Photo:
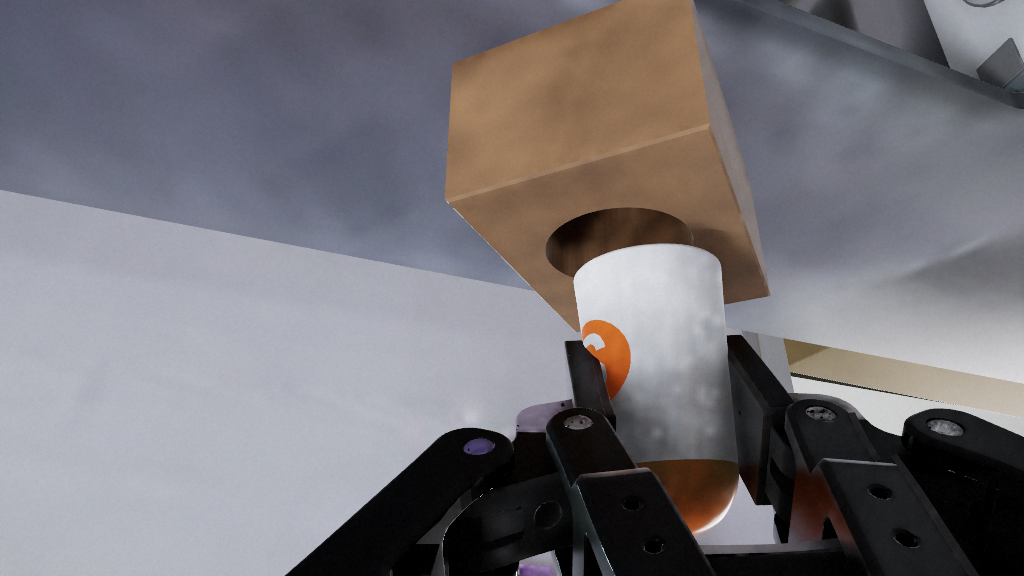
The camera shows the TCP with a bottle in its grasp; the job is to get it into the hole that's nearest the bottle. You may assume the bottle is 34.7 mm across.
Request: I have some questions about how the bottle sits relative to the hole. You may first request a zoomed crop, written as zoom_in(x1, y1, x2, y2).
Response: zoom_in(410, 120, 810, 520)
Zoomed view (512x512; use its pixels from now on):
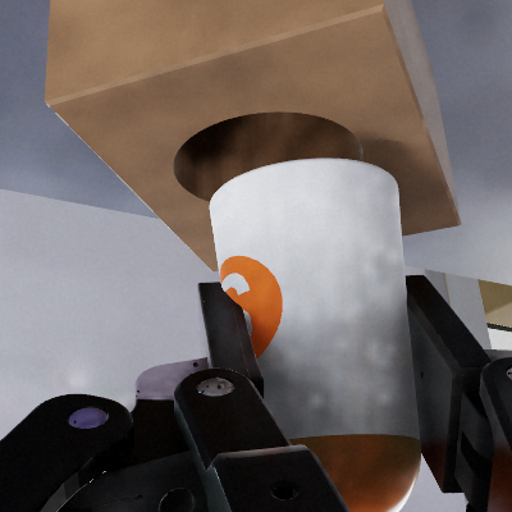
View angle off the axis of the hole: 59°
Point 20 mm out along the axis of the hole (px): (274, 258)
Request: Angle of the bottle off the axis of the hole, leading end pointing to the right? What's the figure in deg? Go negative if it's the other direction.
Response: -1
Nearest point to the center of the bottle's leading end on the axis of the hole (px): (269, 200)
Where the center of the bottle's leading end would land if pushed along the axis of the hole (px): (298, 161)
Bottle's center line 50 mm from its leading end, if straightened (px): (327, 467)
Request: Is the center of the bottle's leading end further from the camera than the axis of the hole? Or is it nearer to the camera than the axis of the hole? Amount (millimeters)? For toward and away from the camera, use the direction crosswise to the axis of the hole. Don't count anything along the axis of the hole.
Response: 0 mm
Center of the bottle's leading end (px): (301, 197)
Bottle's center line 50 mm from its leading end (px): (333, 472)
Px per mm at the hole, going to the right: 5.2
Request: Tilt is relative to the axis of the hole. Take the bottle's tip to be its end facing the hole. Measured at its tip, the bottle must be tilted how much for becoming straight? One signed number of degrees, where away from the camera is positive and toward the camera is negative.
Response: +6°
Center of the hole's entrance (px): (266, 164)
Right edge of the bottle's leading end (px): (397, 187)
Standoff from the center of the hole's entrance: 8 mm
